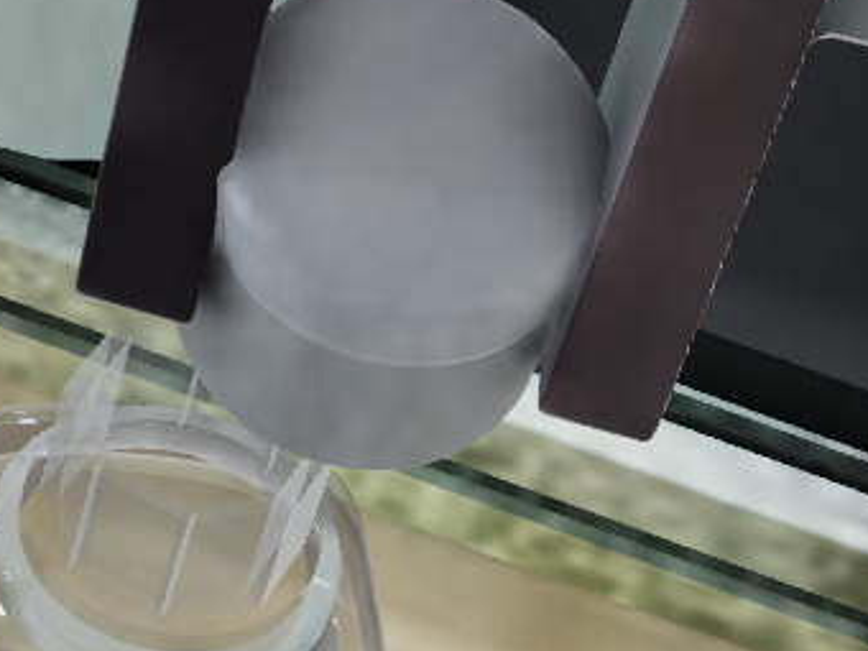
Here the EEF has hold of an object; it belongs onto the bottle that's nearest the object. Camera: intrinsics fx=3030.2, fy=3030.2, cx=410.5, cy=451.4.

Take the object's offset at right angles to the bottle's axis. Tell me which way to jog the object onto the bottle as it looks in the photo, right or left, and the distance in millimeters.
Left, 7.4 millimeters
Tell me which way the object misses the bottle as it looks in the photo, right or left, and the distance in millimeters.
Right, 7.4 millimeters
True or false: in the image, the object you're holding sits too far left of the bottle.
False
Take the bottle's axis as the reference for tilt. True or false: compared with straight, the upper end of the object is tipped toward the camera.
True
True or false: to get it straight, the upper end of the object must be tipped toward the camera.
False
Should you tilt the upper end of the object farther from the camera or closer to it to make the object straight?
farther
